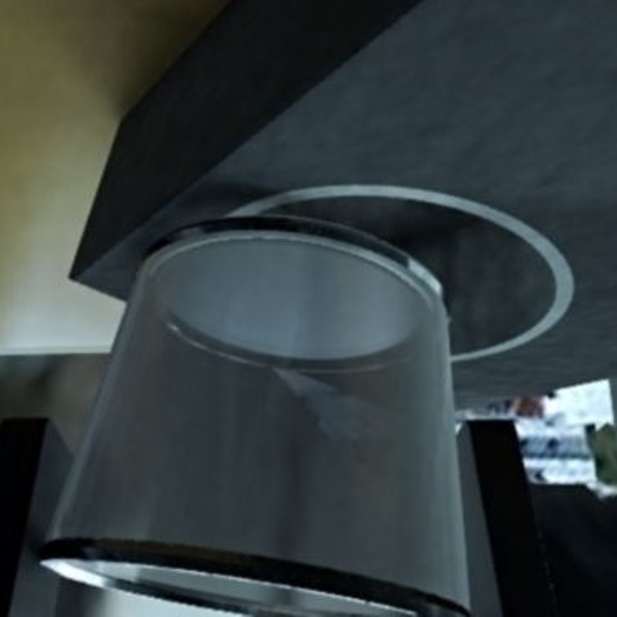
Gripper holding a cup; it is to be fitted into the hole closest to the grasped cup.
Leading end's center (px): x=290, y=293
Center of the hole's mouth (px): x=374, y=292
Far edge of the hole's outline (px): x=360, y=356
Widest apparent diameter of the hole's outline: 347 px
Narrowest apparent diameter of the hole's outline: 161 px
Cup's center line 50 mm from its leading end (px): x=251, y=592
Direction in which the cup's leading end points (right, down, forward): [0.14, -0.83, 0.54]
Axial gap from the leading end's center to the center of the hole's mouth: 0.001 m
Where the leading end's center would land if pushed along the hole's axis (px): x=290, y=288
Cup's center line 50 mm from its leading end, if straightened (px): x=248, y=592
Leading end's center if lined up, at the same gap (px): x=374, y=297

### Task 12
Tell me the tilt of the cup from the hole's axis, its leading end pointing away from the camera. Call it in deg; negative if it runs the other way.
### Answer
0

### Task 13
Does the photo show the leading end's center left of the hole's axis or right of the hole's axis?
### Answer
Left

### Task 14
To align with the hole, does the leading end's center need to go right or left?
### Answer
Right

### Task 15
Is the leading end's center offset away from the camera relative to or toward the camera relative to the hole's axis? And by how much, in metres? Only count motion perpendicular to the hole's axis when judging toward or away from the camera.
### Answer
Away, 0.002 m
